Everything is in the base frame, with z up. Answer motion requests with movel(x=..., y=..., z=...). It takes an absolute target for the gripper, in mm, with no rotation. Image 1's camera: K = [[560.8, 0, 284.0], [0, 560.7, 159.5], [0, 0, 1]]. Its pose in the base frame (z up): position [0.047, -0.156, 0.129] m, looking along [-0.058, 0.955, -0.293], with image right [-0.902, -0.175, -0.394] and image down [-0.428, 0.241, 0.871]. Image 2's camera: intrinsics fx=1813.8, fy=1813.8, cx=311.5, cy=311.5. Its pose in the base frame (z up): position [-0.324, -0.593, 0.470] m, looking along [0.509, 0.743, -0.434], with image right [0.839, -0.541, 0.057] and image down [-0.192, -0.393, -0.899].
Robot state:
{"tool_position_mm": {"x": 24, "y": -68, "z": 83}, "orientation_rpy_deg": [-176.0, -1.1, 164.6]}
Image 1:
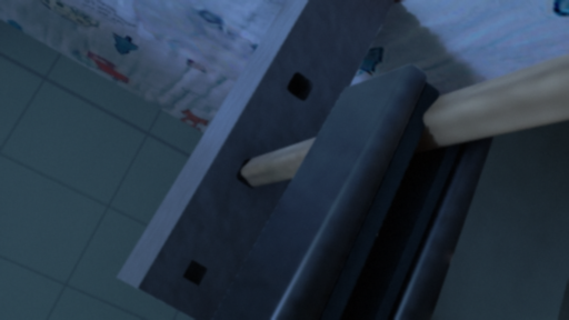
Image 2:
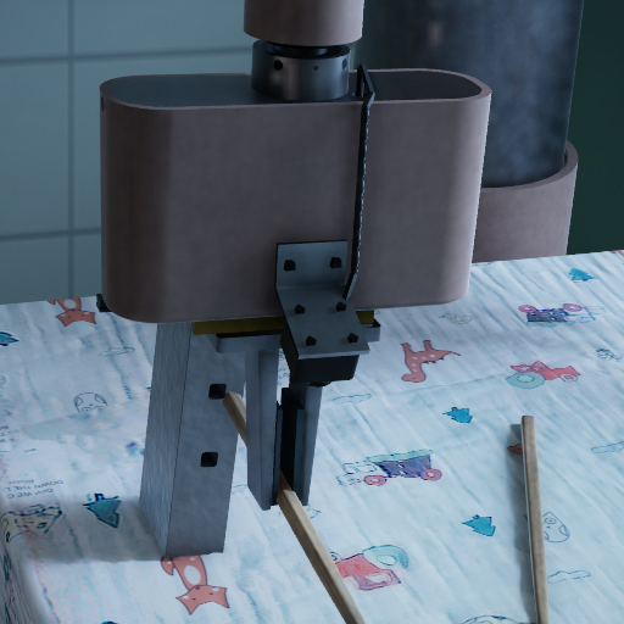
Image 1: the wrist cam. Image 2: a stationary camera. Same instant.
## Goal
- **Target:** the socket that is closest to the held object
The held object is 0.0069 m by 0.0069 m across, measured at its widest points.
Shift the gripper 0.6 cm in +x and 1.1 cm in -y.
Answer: movel(x=30, y=-79, z=83)

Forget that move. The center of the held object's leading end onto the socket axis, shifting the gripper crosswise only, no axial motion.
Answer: movel(x=21, y=-67, z=81)
